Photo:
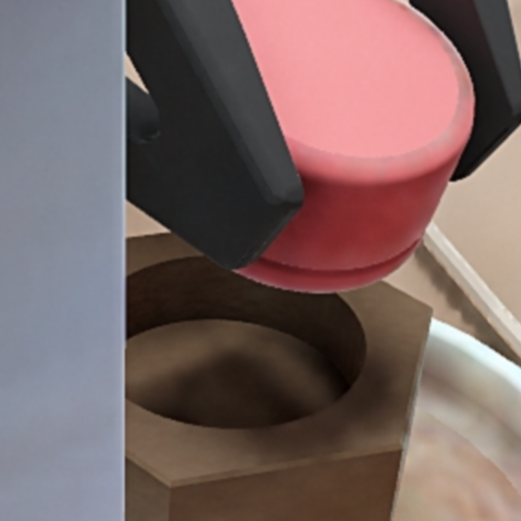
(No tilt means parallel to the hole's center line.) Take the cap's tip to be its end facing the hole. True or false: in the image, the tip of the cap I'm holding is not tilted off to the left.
False
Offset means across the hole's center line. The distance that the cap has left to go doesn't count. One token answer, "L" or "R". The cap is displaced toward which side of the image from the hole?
R
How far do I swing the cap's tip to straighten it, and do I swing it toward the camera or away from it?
12.7°, toward the camera
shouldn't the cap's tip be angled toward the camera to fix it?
yes
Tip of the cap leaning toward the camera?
No
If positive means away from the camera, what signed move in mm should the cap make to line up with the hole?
+3.4 mm
